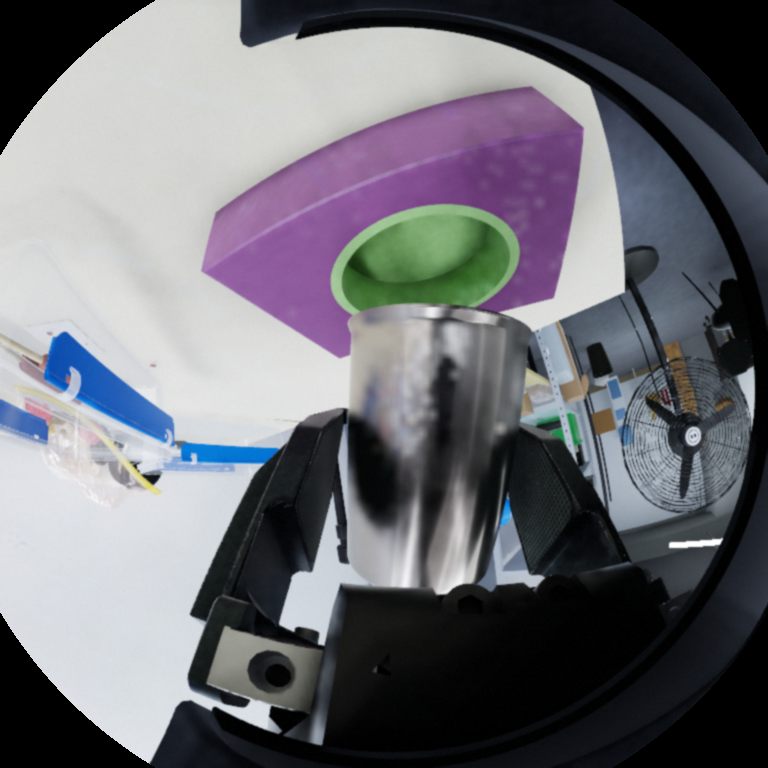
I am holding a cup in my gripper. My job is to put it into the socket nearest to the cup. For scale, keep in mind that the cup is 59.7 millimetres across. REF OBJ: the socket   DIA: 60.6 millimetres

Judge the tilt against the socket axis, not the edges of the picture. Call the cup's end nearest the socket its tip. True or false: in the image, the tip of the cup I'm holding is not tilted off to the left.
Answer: True

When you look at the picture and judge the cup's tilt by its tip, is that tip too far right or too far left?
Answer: The tip is too far right.

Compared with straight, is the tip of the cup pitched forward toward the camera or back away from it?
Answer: The tip is pitched forward toward the camera.

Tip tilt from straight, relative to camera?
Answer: 11° toward the camera.

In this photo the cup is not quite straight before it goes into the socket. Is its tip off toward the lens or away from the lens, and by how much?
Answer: Toward the lens, 11°

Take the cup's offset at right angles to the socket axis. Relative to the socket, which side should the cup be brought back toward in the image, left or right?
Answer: Right

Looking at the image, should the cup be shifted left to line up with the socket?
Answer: No

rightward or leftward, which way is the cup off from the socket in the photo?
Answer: leftward
